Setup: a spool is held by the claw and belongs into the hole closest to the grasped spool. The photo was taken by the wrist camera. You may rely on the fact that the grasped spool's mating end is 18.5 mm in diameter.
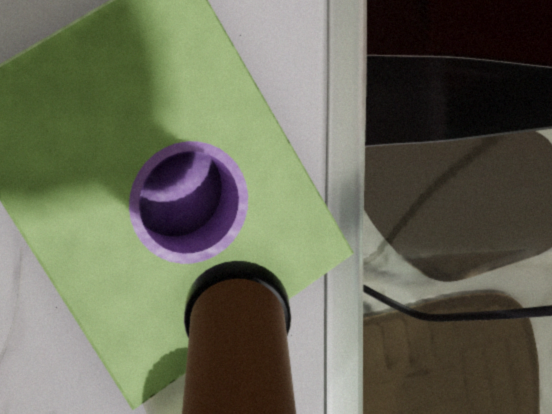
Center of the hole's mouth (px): (189, 202)
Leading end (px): (237, 306)
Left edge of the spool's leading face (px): (184, 303)
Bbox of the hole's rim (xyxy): [139, 151, 238, 253]
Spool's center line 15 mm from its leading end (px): (239, 358)
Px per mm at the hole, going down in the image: 4.8
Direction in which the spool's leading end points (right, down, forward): [0.00, -0.23, 0.97]
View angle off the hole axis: 16.3°
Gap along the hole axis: 27 mm
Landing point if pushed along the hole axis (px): (203, 265)
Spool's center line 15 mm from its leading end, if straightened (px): (261, 336)
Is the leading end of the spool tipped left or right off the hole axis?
Right
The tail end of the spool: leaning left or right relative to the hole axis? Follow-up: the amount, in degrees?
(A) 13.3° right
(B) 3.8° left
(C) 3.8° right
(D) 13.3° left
D
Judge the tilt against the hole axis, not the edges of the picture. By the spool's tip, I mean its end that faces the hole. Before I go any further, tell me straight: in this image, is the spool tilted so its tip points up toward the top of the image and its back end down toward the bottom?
Yes
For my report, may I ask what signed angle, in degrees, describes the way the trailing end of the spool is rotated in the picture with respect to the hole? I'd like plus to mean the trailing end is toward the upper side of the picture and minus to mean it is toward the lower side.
-13.6°
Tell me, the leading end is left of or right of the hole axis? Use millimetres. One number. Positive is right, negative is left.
3
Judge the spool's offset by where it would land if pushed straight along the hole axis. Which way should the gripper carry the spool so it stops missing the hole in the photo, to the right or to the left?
It should carry it to the left.
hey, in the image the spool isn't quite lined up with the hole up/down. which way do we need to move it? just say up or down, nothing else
up
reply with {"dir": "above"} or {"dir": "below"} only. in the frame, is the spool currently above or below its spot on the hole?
{"dir": "below"}
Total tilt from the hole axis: 19.2°
